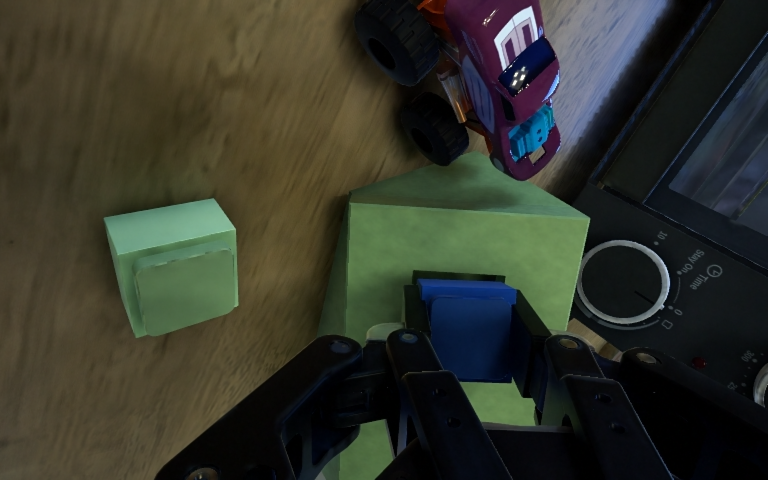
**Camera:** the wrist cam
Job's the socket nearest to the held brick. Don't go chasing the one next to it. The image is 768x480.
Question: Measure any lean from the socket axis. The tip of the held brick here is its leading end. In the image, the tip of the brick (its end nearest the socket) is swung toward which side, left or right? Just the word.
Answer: left
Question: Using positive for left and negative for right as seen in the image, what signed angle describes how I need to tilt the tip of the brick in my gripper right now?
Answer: -6°
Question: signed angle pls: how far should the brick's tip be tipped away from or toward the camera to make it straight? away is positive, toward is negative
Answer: -15°
